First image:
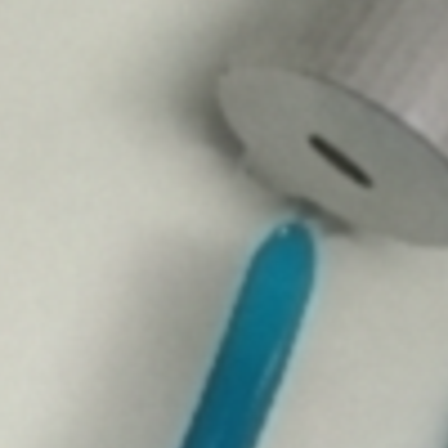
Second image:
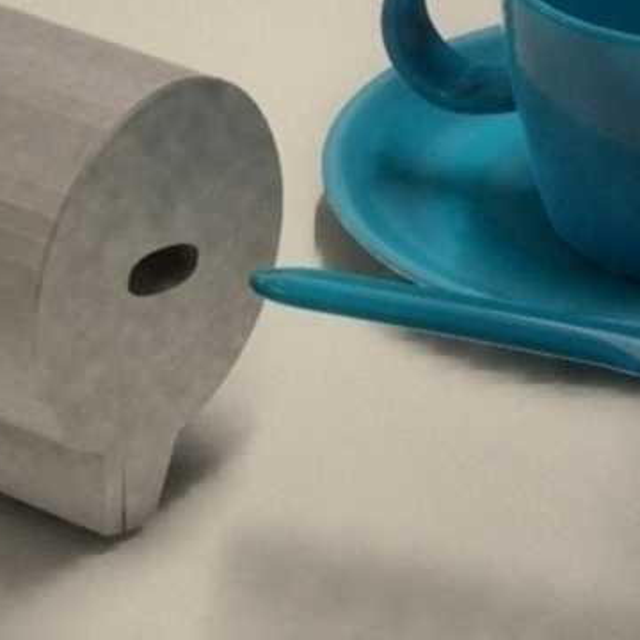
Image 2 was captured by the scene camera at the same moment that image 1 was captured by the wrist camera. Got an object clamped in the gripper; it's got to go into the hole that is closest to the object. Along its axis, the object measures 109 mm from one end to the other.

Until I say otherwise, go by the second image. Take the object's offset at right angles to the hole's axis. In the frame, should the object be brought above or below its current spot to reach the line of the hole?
Below
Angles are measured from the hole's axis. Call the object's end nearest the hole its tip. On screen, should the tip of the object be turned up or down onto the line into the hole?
up
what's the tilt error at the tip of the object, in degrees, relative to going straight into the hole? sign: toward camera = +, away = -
+9.5°
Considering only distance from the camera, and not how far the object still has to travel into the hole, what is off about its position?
It is too close to the camera
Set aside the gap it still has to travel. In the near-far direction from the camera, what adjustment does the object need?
Move it farther from the camera.
